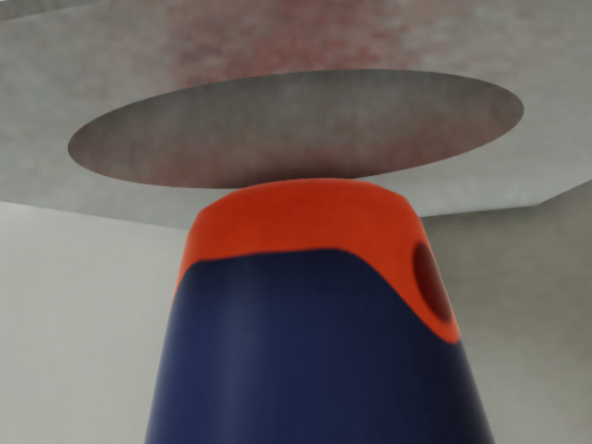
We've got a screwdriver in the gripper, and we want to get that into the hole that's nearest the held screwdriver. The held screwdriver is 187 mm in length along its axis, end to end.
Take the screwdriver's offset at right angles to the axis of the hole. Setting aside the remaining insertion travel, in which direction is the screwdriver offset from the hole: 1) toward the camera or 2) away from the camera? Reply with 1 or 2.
2

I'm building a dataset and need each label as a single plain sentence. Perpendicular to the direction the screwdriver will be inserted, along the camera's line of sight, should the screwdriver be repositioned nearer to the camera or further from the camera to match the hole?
It should be repositioned nearer to the camera.

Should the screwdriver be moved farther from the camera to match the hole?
No

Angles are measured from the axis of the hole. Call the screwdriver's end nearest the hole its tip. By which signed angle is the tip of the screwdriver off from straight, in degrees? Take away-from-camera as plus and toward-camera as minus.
+4°

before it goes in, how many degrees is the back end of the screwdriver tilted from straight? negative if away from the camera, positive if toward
+4°

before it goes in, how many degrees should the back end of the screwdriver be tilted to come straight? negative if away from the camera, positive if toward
-4°
